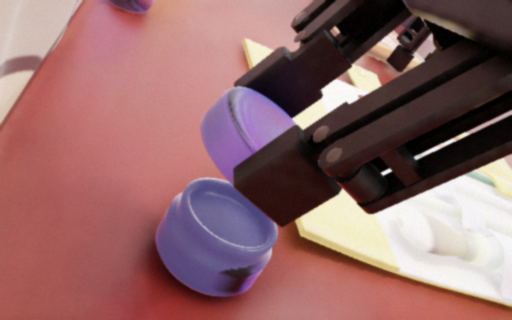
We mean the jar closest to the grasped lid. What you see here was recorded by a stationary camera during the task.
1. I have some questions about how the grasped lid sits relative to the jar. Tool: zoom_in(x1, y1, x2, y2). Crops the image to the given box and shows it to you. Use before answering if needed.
zoom_in(110, 40, 390, 320)
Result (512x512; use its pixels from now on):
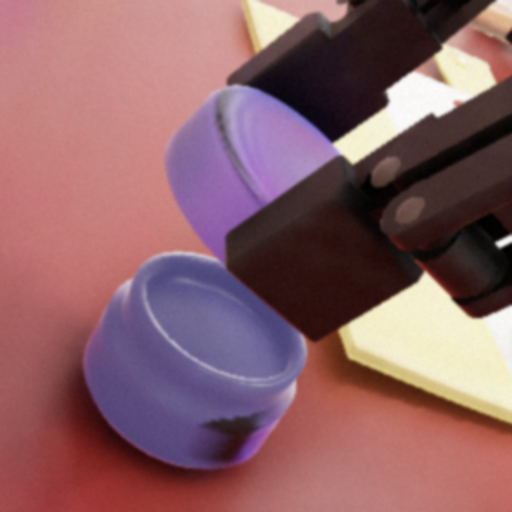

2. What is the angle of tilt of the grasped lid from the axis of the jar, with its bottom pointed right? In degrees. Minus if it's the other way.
-15
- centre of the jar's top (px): (222, 315)
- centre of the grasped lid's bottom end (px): (256, 214)
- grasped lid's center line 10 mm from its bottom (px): (300, 173)
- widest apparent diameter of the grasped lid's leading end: 232 px
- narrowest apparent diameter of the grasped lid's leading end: 105 px
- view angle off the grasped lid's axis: 63 deg
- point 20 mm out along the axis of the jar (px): (279, 221)
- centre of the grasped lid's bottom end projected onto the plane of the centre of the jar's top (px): (202, 306)
